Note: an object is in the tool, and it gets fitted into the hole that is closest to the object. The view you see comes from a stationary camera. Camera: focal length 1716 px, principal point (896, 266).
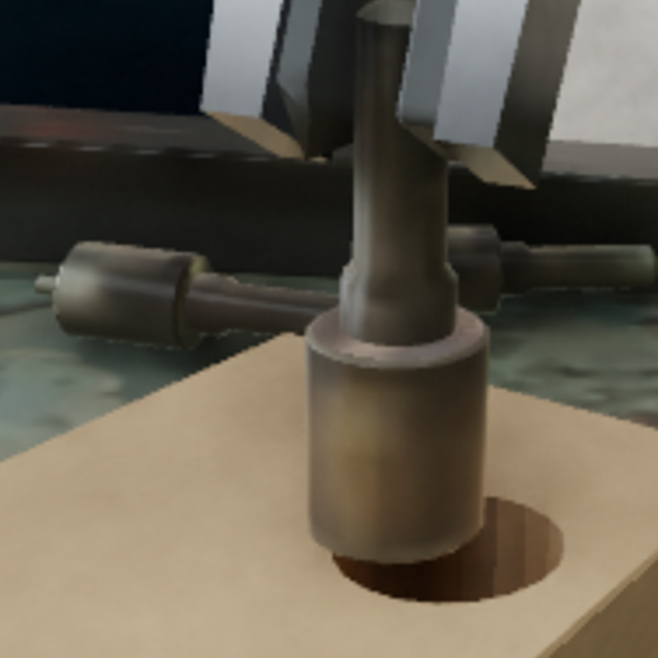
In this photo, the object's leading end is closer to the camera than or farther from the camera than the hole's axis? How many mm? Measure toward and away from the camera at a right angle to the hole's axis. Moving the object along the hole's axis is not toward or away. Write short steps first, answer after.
Lower end at (396, 523), hole at (450, 545)
Gap along the axis ≈ 0.3 mm
Pushed straight in, it lands at (396, 526)
Its miss has a component of 19.7 px farther from the camera
Scale that way ≈ 5.92 px/mm
Offset = 19.7 / 5.92 = 3.3 mm
=> 3.3 mm farther

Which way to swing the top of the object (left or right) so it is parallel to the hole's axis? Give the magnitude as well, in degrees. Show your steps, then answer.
Lower end at (396, 523)
30 mm back along its center line: (401, 171)
If it were straight, that would be at (401, 169)
The difference has a component of 0.2 px left
At about 13.75 px/mm, that's 0.2 / 13.75 = 0.0 mm
Its top leans asin(0.0 / 30) = 0° that way
=> 0 degrees

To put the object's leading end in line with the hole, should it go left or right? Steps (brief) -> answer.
Lower end at (396, 523), hole at (450, 545)
Gap along the axis ≈ 0.3 mm
Pushed straight in, it lands at (396, 526)
Its miss has a component of 54.9 px left
Scale that way ≈ 12.82 px/mm
Offset = 54.9 / 12.82 = 4.3 mm
=> Right

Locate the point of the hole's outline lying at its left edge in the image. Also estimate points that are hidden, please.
(331, 548)

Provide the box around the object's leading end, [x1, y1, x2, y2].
[307, 484, 483, 566]

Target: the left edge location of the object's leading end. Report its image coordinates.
(306, 525)

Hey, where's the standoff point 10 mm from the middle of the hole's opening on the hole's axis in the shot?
(453, 432)

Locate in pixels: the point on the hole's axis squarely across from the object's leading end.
(451, 542)
